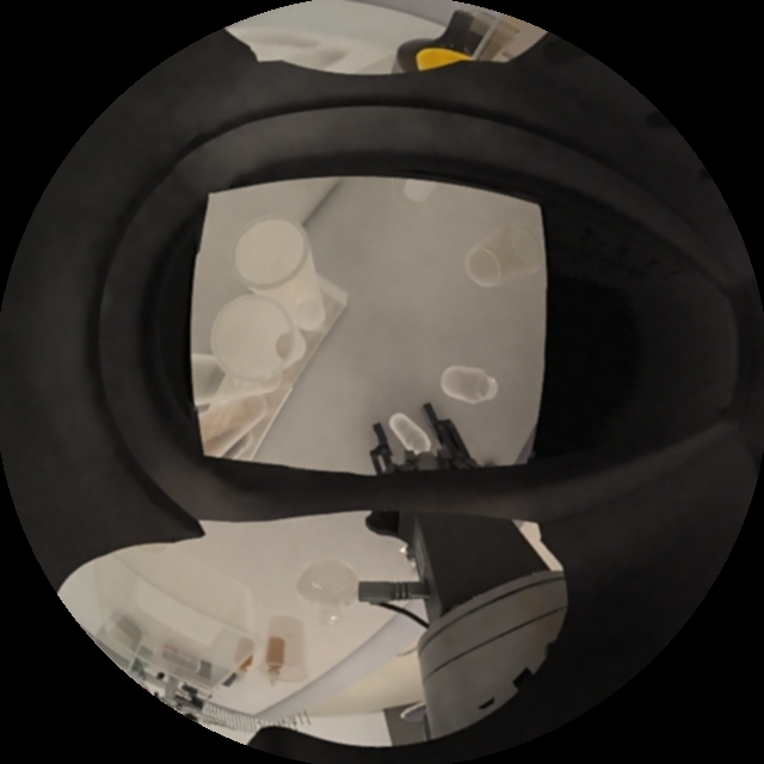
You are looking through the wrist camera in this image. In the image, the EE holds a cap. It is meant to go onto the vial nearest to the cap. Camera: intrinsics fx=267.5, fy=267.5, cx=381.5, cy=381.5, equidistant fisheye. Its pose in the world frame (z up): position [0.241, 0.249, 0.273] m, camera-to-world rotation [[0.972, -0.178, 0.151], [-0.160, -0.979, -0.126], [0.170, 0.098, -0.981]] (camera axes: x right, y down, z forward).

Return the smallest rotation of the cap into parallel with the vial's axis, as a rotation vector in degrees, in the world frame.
[-2, 8, 0]

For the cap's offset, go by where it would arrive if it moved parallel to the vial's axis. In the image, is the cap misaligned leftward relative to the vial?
No

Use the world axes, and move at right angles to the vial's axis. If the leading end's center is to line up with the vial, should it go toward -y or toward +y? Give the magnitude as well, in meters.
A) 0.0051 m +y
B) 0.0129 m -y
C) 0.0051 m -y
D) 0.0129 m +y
D

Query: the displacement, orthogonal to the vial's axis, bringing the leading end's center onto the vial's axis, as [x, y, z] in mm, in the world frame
[0.2, 12.9, 0.0]

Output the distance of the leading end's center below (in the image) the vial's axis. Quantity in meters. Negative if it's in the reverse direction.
+0.0127

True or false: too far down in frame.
True

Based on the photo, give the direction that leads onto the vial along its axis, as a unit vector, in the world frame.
[0.00, 0.00, -1.00]

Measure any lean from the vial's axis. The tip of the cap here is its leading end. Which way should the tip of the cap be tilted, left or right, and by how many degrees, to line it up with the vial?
Left, 8 degrees

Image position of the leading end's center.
[424, 462]

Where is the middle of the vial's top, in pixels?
[421, 446]

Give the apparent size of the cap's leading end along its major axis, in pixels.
25

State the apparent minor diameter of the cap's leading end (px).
22

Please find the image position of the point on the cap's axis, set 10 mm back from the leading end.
[426, 467]

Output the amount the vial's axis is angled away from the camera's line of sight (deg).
27

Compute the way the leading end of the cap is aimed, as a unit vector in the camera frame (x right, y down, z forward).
[-0.04, -0.15, 0.99]

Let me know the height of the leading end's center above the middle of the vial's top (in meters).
0.0030

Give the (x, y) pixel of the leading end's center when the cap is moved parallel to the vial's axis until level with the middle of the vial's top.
[423, 460]

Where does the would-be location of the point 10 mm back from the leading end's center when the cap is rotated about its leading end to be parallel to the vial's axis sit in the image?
[428, 467]
